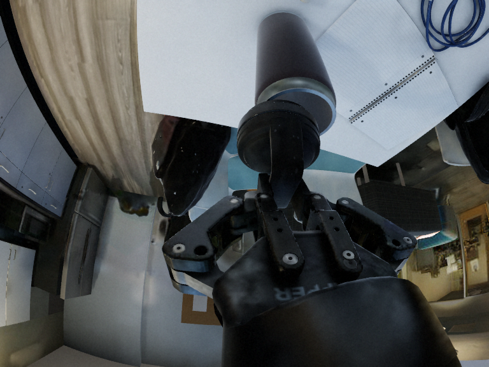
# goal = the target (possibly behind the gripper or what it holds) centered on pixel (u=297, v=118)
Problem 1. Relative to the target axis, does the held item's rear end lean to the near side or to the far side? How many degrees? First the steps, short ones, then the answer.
Leading end at (277, 127)
50 mm back along its center line: (279, 170)
If it were straight, that would be at (279, 171)
The difference has a component of 1.8 px to the near side
At about 0.57 px/mm, that's 1.8 / 0.57 = 3.2 mm
Its rear end leans asin(3.2 / 50) = 4° that way, so its leading end points to the far side
=> Near side, 4°
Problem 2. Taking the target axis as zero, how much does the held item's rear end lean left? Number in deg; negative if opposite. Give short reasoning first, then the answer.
Leading end at (277, 127)
50 mm back along its center line: (279, 170)
If it were straight, that would be at (279, 171)
The difference has a component of 0.5 px right
At about 1.17 px/mm, that's 0.5 / 1.17 = 0.4 mm
Its rear end leans asin(0.4 / 50) = 0° that way
=> 0
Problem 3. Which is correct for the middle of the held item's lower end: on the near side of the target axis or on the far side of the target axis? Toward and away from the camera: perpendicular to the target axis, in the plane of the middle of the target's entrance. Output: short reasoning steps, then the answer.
Leading end at (277, 127), target at (297, 118)
Gap along the axis ≈ 7.1 mm
Pushed straight in, it lands at (277, 121)
Its miss has a component of 1.9 px to the far side
Scale that way ≈ 0.67 px/mm
Offset = 1.9 / 0.67 = 2.8 mm
=> Far side
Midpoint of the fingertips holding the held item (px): (277, 184)
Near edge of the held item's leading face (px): (273, 99)
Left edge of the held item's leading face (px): (243, 130)
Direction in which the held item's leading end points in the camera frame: [0.06, -0.87, 0.48]
